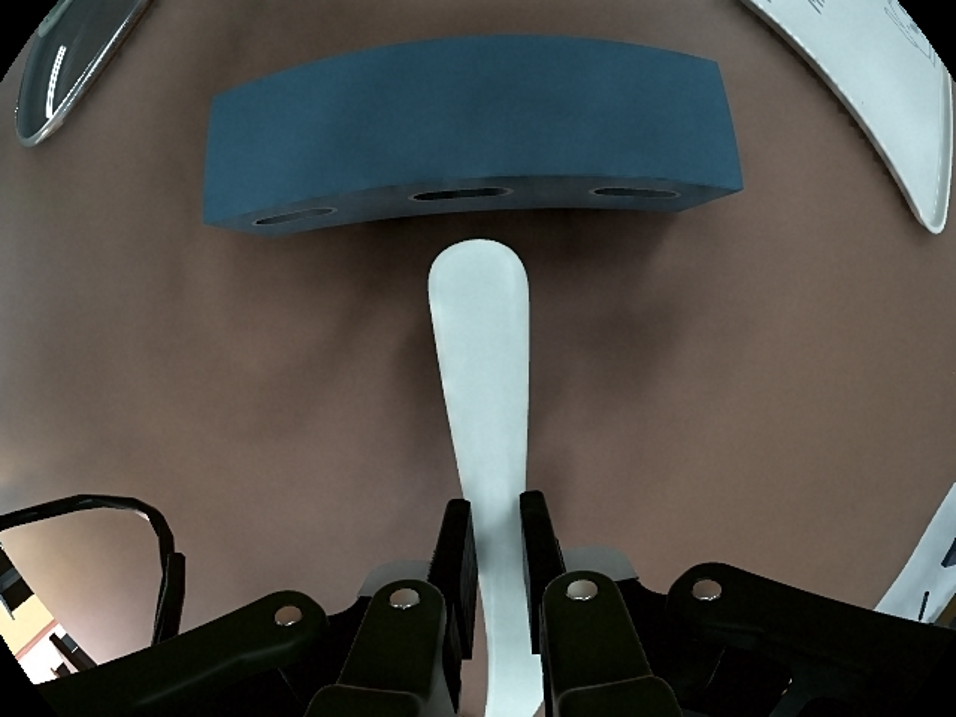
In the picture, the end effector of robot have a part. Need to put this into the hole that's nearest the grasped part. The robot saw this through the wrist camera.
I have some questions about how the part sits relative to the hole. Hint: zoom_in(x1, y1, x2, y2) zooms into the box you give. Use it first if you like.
zoom_in(230, 60, 710, 540)
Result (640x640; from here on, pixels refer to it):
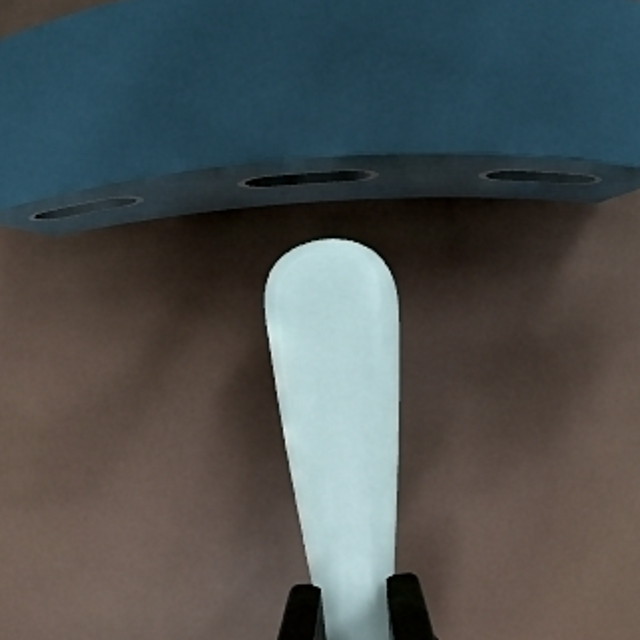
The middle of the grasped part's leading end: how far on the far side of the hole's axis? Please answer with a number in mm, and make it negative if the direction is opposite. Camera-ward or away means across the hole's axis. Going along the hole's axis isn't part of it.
-8.7
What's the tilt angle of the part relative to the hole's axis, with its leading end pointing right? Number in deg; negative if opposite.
-1
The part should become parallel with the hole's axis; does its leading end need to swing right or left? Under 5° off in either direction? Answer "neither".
neither
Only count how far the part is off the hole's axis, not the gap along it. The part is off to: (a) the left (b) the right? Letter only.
b
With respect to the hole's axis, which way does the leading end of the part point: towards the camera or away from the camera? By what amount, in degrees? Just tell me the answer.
away, 10°
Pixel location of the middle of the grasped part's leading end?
(325, 240)
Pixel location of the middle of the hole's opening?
(307, 178)
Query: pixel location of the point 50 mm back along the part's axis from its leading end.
(346, 510)
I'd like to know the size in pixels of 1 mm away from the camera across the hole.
1.2
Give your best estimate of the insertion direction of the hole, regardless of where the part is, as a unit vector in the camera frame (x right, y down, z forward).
[-0.06, -0.98, -0.18]
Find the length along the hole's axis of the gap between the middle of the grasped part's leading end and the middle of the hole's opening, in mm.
14.3 mm
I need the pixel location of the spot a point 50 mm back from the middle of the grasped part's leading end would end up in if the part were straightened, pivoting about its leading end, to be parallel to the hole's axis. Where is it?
(340, 497)
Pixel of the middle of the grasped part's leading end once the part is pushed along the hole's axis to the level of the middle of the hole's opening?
(321, 166)
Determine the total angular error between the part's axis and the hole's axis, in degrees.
10°
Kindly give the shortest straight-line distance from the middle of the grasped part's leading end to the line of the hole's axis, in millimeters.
9.1 mm
